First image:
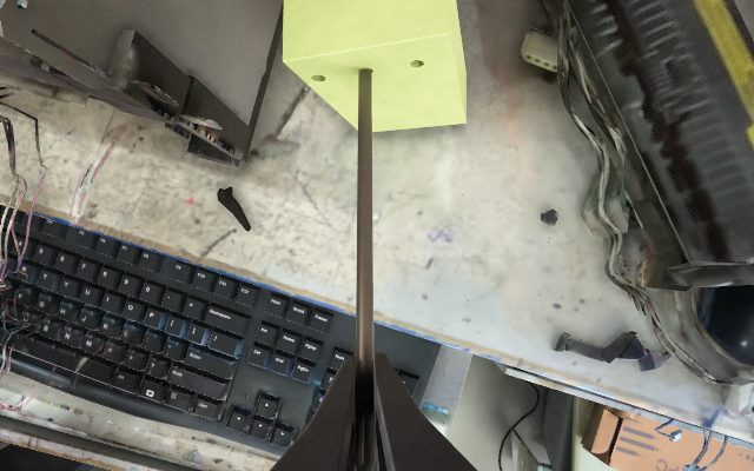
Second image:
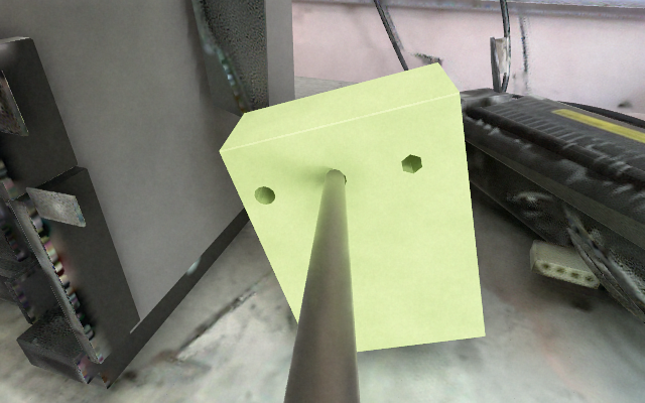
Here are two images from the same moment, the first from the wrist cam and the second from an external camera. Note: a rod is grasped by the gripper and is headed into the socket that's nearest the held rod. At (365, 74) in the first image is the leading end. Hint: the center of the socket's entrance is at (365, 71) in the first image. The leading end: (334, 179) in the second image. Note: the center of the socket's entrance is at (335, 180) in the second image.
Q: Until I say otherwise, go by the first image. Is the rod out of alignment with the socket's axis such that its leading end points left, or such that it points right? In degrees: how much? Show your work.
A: Leading end at (365, 74)
50 mm back along its center line: (364, 181)
If it were straight, that would be at (364, 194)
The difference has a component of 0.8 px right
At about 2.59 px/mm, that's 0.8 / 2.59 = 0.3 mm
Its tail end leans asin(0.3 / 50) = 0° that way
Answer: 0°

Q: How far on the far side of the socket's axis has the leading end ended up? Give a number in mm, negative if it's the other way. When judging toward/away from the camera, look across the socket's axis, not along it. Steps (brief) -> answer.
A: The first image: leading end at (365, 74), socket at (365, 71)
The second image: leading end at (334, 179), socket at (335, 180)
Let g be the gap along the axis, d the offset away from the first image's camera, and s the offset to the right in the first image
s ≈ -0.3 mm
In the first image it looks 1.2 mm out along the axis: 0.89 g + 0.45 d = 1.2
In the second image it looks -0.4 mm out along the axis: 0.49 g + 0.87 d = -0.4
Solving: g = 2.2 mm, d = -1.7 mm
Answer: -1.7

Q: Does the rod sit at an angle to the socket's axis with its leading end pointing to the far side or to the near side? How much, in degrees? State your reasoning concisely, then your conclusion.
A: If it were straight, the rod would be seen about 64° from end-on
It's seen about 46° from end-on
Its tail end leans 64 - 46 = 18° to the near side, so its leading end points to the far side
Answer: 18° to the far side
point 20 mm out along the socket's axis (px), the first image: (365, 118)
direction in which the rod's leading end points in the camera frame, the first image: [-0.01, -0.94, 0.35]
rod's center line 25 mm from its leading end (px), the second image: (333, 201)
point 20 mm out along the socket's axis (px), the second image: (332, 221)
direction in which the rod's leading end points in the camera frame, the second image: [0.04, -0.25, 0.97]
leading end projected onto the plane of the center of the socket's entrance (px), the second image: (335, 175)
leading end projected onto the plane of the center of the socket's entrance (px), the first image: (365, 69)
